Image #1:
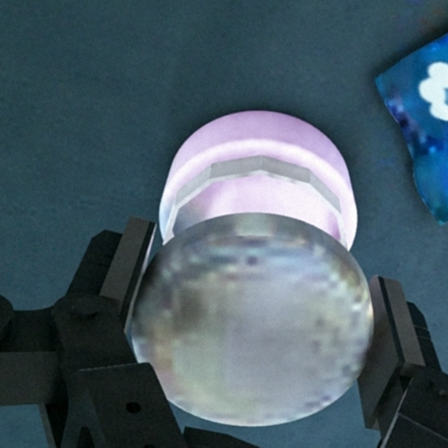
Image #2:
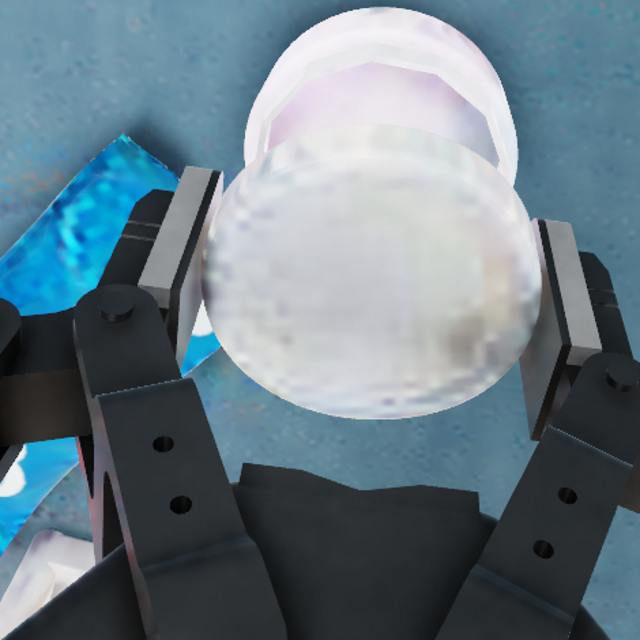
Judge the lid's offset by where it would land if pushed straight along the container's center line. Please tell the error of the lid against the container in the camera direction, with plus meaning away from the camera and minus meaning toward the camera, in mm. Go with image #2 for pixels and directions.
+2.9 mm

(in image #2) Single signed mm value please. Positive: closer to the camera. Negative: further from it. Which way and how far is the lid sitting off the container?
-2.9

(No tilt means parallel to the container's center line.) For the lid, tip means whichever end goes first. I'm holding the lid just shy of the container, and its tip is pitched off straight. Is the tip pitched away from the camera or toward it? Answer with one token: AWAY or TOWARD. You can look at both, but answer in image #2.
TOWARD

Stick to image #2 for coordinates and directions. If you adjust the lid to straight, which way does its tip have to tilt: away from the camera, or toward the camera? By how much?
Away from the camera, 7 degrees
